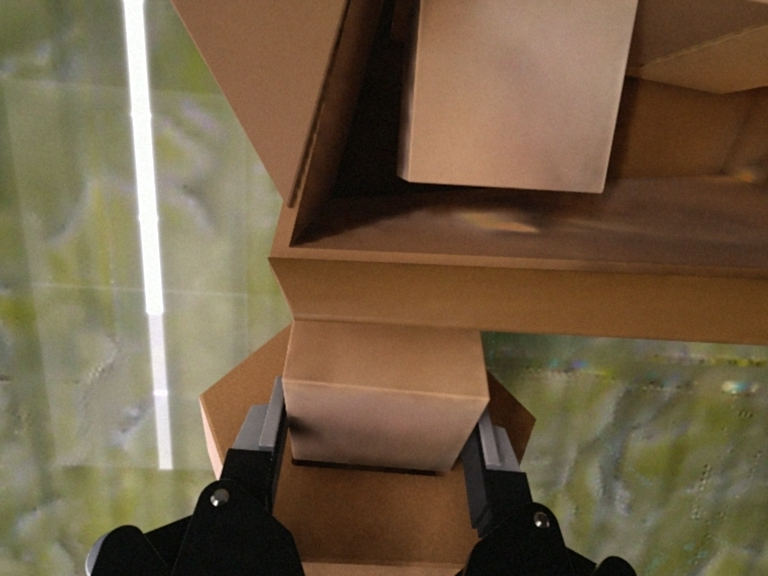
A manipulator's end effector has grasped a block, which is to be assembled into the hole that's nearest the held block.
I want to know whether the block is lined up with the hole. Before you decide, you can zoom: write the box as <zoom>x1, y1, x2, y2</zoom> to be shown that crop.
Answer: <zoom>250, 270, 530, 550</zoom>
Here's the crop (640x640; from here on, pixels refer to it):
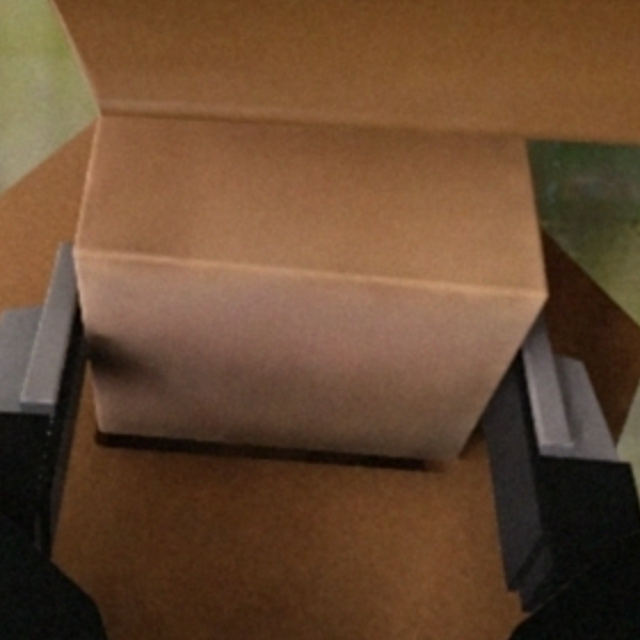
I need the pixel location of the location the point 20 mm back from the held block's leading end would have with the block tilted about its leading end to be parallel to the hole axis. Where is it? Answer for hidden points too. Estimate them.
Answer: x=298, y=199
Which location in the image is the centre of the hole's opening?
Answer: x=280, y=313
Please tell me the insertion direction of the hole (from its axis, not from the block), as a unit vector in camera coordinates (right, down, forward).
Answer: [-0.12, 0.82, 0.57]
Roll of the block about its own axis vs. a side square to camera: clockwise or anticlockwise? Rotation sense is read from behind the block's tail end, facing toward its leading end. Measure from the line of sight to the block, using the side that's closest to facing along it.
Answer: anticlockwise
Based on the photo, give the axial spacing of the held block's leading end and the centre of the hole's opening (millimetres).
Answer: 8.5
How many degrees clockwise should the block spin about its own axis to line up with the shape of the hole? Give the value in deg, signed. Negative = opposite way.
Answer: 0
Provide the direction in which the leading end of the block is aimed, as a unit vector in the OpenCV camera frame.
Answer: [-0.11, 0.63, 0.77]
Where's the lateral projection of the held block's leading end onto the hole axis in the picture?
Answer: x=285, y=280
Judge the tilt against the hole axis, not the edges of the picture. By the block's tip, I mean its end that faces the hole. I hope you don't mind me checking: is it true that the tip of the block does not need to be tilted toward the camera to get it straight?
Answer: No
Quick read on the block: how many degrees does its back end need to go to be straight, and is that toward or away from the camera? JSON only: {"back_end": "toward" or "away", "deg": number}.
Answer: {"back_end": "away", "deg": 15}
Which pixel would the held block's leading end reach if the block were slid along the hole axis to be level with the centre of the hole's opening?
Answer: x=280, y=313
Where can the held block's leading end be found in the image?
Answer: x=285, y=281
